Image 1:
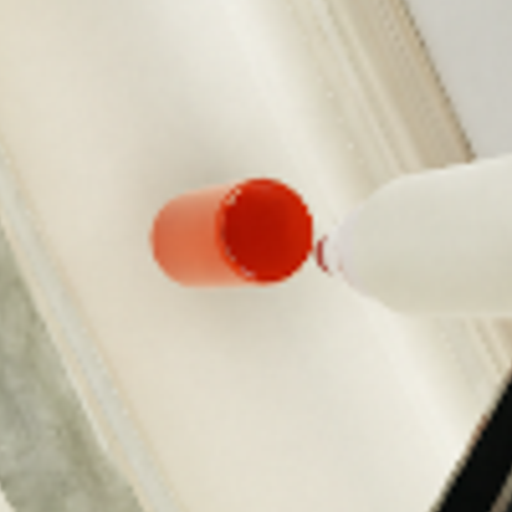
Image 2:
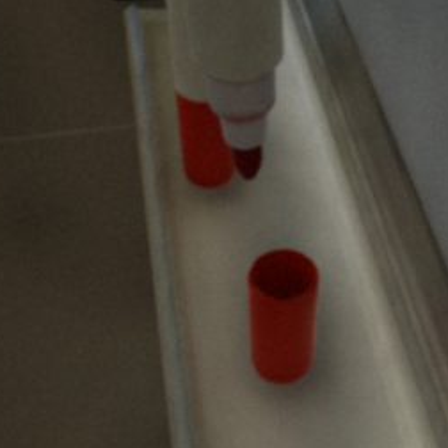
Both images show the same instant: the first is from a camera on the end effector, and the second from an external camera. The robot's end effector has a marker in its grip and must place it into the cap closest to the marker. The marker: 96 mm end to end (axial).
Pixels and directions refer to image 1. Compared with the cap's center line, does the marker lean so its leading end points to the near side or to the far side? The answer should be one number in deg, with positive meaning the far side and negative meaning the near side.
1
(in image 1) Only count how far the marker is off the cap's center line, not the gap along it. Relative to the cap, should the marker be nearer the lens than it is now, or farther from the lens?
Farther
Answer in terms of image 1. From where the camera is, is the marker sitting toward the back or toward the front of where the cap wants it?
front
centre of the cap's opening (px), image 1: (266, 231)
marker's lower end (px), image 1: (322, 255)
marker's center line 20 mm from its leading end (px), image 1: (416, 246)
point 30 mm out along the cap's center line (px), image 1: (391, 215)
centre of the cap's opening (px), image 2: (283, 274)
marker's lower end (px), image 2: (249, 177)
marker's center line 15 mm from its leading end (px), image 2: (241, 88)
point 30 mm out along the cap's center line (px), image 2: (278, 125)
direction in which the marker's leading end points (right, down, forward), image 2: [-0.04, 0.74, 0.67]
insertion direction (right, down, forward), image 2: [-0.07, 0.74, 0.67]
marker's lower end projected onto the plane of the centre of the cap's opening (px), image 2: (256, 286)
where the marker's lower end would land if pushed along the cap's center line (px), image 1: (234, 262)
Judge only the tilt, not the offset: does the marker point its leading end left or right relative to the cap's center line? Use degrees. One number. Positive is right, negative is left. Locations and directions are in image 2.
1
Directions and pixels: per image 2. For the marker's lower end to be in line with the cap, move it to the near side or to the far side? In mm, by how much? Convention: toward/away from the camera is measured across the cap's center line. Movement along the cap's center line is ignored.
far side, 1.9 mm
